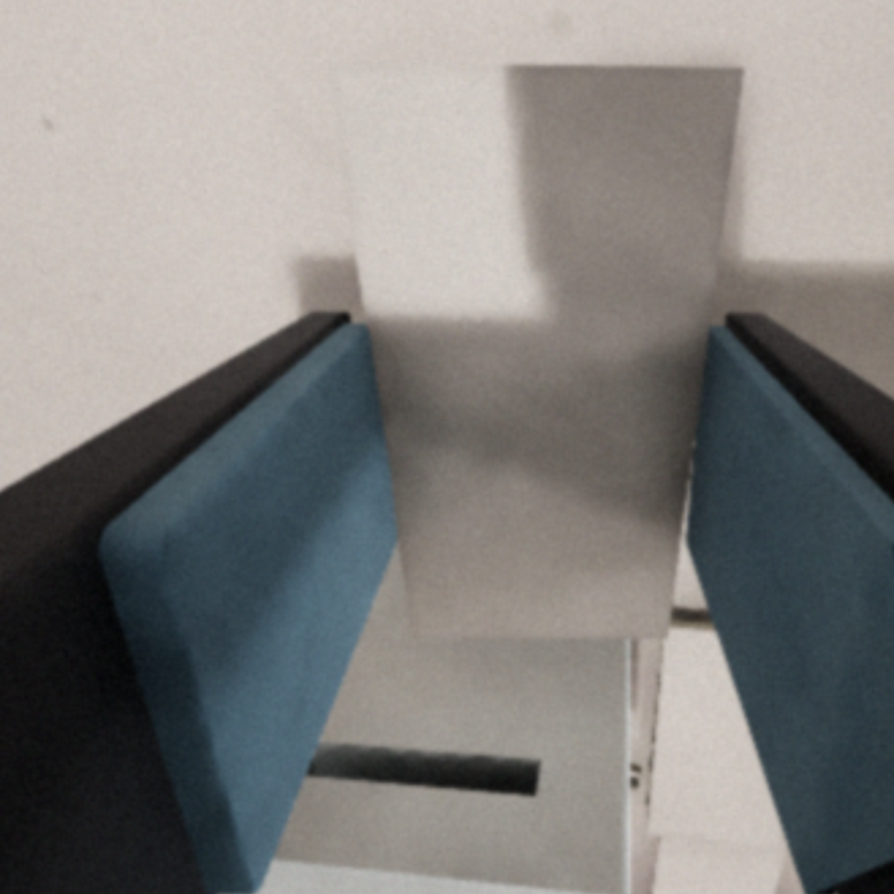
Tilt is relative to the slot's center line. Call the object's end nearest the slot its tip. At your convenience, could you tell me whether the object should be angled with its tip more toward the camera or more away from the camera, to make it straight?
Toward

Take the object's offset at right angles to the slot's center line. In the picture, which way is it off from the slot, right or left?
right

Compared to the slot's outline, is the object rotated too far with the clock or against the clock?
against

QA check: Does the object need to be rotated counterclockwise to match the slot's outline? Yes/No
No

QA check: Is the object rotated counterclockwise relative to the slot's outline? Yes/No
Yes

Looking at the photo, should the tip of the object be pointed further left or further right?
It should be pointed further right.

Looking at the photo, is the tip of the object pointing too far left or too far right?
It's pointing too far left.

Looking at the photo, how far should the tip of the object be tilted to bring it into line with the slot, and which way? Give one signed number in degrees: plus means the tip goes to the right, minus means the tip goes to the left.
3°
